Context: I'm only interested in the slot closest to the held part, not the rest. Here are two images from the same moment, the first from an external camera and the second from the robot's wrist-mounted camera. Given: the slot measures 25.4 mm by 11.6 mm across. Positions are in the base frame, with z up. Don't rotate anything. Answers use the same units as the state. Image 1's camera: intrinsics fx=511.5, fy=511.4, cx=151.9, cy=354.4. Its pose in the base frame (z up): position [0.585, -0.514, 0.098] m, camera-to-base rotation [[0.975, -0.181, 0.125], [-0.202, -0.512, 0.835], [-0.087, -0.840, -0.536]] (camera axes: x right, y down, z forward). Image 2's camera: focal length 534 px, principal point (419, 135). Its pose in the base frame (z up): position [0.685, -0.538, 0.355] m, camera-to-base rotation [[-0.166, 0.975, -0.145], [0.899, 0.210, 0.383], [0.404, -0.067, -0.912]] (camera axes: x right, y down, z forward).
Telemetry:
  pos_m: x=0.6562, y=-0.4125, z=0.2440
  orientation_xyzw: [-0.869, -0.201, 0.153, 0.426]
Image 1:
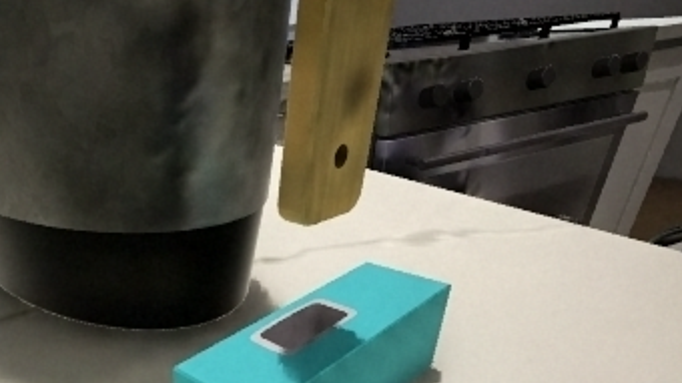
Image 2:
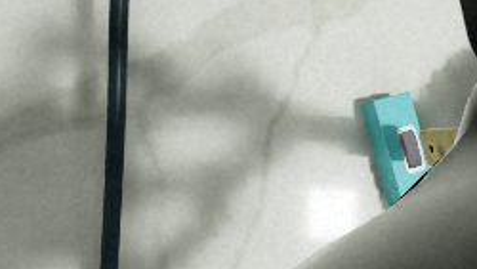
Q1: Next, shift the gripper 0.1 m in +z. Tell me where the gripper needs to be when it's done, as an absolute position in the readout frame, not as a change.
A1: x=0.6562, y=-0.4125, z=0.3440
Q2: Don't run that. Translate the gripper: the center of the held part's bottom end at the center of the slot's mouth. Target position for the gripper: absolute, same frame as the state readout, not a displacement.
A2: x=0.6560, y=-0.4110, z=0.2148
